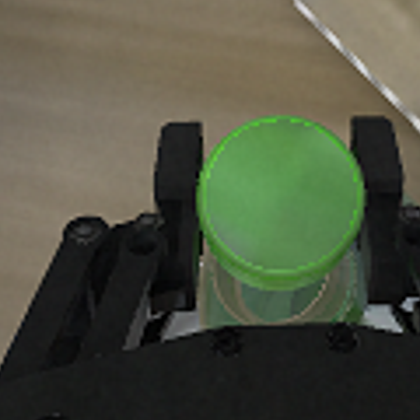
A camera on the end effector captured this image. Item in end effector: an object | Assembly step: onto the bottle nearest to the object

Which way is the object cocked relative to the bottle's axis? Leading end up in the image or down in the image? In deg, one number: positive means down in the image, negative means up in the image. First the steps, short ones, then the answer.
Leading end at [279, 210]
10 mm back along its center line: [278, 200]
If it were straight, that would be at [265, 199]
The difference has a component of 1.0 px down in the image
At about 5.45 px/mm, that's 1.0 / 5.45 = 0.2 mm
Its tail end leans asin(0.2 / 10) = 1° that way, so its leading end points up in the image
So: -1
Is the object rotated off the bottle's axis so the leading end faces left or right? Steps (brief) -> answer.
Leading end at [279, 210]
10 mm back along its center line: [278, 200]
If it were straight, that would be at [265, 199]
The difference has a component of 13.4 px right
At about 5.31 px/mm, that's 13.4 / 5.31 = 2.5 mm
Its tail end leans asin(2.5 / 10) = 14° that way, so its leading end points left
So: left
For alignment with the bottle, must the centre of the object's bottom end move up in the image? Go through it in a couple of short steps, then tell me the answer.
Leading end at [279, 210], bottle at [272, 263]
Gap along the axis ≈ 4.7 mm
Pushed straight on, it lands at [285, 215]
Its miss has a component of 48.0 px up in the image
Scale that way ≈ 5.16 px/mm
Offset = 48.0 / 5.16 = 9.3 mm
So: no
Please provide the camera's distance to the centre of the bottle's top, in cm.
17.9 cm
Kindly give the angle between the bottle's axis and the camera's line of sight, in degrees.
17
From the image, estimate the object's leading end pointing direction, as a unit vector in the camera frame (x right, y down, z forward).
[0.00, 0.35, 0.94]
